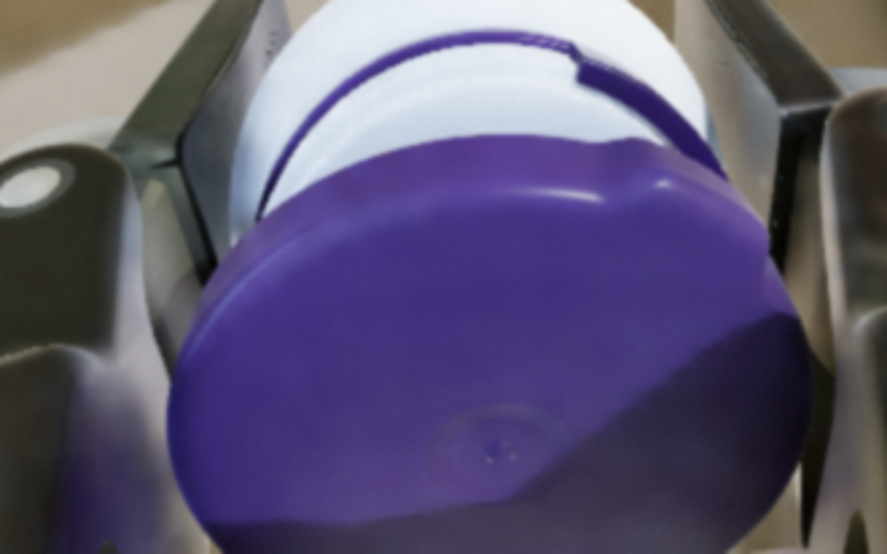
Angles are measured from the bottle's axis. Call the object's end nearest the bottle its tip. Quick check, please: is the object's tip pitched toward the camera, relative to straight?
Yes
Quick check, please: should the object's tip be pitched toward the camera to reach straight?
No
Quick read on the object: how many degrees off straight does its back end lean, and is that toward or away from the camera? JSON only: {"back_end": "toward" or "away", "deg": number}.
{"back_end": "away", "deg": 15}
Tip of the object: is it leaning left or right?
Right.
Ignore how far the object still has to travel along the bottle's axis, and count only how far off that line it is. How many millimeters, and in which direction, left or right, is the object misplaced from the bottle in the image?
1 mm, left
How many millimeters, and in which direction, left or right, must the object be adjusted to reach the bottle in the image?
1 mm, right
